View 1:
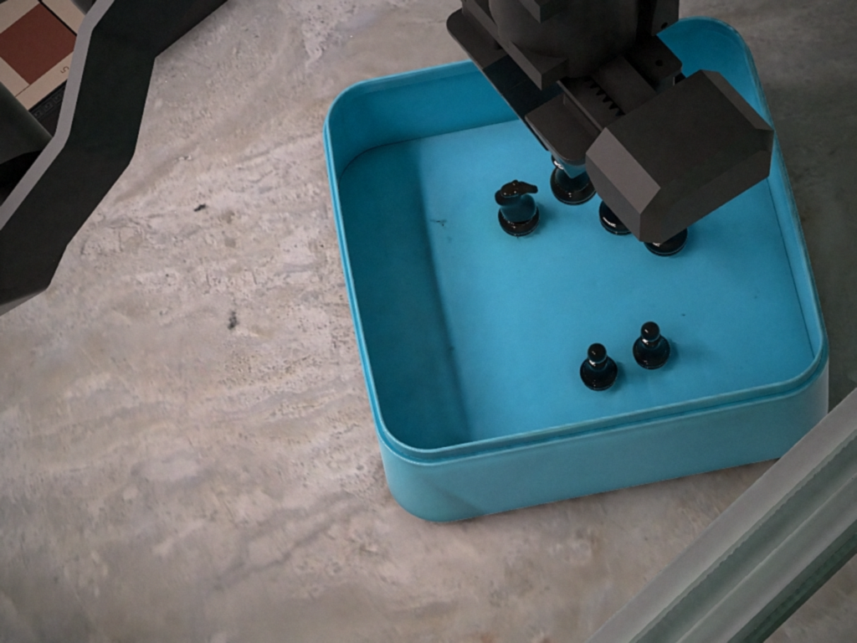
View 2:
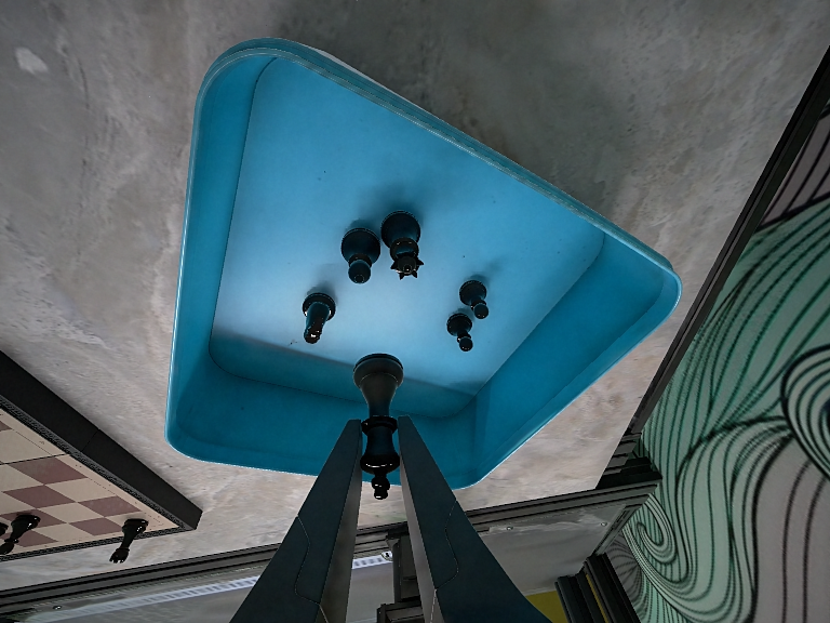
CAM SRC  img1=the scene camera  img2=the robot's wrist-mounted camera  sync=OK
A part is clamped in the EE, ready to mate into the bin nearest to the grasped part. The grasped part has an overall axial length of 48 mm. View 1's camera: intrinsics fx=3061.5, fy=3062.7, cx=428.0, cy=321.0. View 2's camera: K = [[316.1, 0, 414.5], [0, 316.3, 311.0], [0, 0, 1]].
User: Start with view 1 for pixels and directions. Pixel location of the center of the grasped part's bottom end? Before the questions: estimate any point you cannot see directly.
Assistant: [575, 185]
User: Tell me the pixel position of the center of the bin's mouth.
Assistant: [567, 226]
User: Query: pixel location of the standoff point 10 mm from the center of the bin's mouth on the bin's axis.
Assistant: [566, 213]
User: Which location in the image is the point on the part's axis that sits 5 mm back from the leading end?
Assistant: [573, 179]
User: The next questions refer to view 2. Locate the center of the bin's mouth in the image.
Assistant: [406, 381]
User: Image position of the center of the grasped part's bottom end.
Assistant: [378, 368]
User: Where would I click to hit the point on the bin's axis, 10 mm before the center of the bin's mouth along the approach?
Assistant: [409, 399]
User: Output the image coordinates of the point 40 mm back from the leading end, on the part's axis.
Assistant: [380, 470]
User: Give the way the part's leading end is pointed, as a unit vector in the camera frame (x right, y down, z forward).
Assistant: [-0.10, -0.67, 0.74]
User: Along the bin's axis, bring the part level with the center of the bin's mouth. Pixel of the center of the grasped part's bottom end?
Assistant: [378, 362]
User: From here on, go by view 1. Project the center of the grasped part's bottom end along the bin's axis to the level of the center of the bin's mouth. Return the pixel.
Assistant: [575, 189]
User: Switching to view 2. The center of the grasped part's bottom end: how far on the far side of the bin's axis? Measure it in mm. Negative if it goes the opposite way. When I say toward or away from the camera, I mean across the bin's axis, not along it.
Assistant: -13
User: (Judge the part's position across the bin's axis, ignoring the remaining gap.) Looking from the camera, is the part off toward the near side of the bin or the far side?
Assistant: Near side
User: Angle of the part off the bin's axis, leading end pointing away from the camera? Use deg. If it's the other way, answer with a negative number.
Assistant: -5
